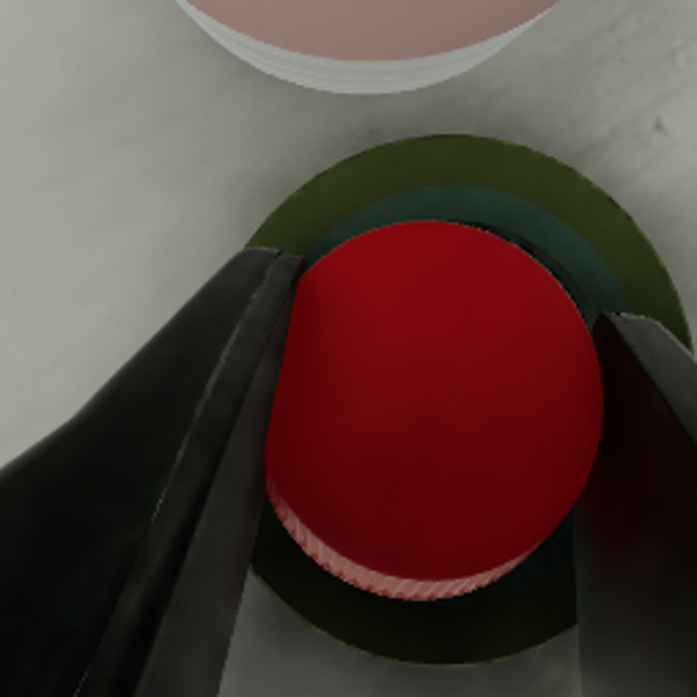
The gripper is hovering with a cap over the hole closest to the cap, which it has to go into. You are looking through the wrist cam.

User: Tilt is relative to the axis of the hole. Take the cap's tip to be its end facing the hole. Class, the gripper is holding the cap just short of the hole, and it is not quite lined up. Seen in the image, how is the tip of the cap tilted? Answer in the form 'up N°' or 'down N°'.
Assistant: down 21°
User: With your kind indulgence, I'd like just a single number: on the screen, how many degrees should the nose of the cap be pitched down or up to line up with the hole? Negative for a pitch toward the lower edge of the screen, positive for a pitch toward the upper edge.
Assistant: +21°
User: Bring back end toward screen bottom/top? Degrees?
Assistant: Toward screen bottom, 21°
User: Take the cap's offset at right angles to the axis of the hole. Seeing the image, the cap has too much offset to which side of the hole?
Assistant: The left
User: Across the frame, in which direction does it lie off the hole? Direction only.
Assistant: left
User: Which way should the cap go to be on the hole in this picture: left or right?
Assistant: right
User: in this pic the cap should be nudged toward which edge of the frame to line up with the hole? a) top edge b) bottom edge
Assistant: a
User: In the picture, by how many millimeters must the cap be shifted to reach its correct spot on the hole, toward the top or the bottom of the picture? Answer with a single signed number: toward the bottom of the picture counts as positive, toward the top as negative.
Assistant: -1.7 mm
